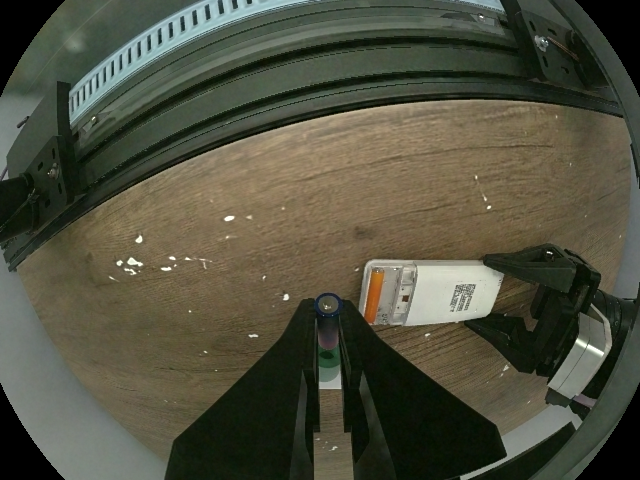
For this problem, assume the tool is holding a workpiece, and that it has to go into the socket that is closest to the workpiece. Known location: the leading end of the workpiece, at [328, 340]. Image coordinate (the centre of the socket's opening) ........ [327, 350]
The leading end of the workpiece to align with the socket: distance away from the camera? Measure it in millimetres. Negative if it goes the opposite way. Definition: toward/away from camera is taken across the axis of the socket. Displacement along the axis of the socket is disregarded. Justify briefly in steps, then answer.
Leading end at [328, 340], socket at [327, 350]
Gap along the axis ≈ 22.8 mm
Pushed straight in, it lands at [325, 355]
Its miss has a component of 5.2 px closer to the camera
Scale that way ≈ 1.51 px/mm
Offset = 5.2 / 1.51 = 3.4 mm
=> 3.4

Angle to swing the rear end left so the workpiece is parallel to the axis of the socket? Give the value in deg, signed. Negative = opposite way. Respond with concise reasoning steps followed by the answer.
Leading end at [328, 340]
30 mm back along its center line: [328, 318]
If it were straight, that would be at [333, 312]
The difference has a component of 4.1 px left
At about 2.43 px/mm, that's 4.1 / 2.43 = 1.7 mm
Its rear end leans asin(1.7 / 30) = 3° that way, so its leading end points right
=> -3

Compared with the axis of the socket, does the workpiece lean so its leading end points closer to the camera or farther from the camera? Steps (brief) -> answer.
Leading end at [328, 340]
30 mm back along its center line: [328, 318]
If it were straight, that would be at [333, 312]
The difference has a component of 6.6 px closer to the camera
At about 2.09 px/mm, that's 6.6 / 2.09 = 3.2 mm
Its rear end leans asin(3.2 / 30) = 6° that way, so its leading end points farther from the camera
=> Farther

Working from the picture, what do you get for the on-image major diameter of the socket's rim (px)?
19

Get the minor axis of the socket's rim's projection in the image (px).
17

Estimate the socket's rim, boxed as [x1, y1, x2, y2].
[317, 341, 337, 359]

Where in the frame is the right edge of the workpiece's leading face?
[338, 342]

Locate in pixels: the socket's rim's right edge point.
[337, 352]

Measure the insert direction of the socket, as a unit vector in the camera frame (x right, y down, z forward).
[-0.04, 0.73, 0.68]

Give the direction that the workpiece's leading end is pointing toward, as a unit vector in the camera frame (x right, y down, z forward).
[0.03, 0.67, 0.75]
